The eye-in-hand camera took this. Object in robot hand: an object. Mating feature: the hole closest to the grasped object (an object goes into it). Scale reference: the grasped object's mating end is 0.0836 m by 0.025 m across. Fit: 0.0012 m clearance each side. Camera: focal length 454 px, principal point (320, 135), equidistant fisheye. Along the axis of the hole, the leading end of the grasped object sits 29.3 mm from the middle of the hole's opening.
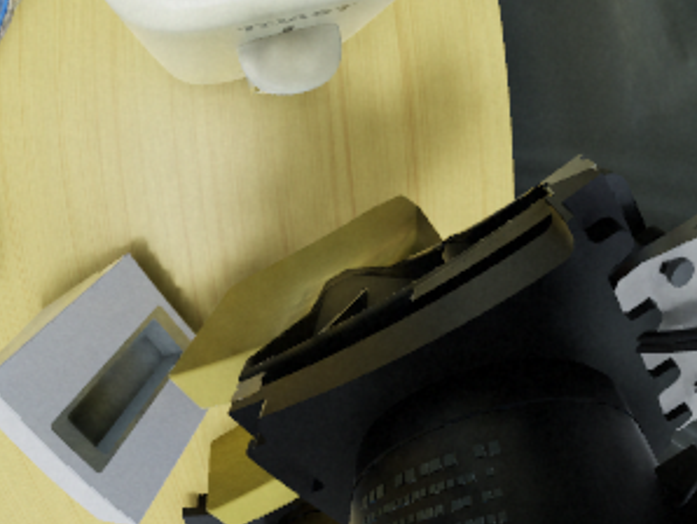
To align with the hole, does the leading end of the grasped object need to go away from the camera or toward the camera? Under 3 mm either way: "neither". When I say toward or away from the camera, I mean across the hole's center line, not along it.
toward
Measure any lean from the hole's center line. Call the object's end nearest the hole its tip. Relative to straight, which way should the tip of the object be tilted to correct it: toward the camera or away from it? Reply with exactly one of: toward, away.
toward
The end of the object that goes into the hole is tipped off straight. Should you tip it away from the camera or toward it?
toward
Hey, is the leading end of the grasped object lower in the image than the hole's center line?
no
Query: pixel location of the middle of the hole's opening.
(130, 382)
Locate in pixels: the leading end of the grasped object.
(215, 343)
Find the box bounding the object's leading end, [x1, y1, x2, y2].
[166, 287, 254, 408]
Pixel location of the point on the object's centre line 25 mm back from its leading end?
(244, 331)
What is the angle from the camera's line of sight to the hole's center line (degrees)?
33
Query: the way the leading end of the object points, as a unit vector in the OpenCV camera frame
[-0.76, 0.52, 0.39]
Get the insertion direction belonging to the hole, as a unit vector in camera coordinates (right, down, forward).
[-0.79, 0.50, 0.36]
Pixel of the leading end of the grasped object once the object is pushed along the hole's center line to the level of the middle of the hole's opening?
(183, 354)
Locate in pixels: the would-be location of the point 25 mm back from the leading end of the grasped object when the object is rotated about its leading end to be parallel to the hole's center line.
(246, 331)
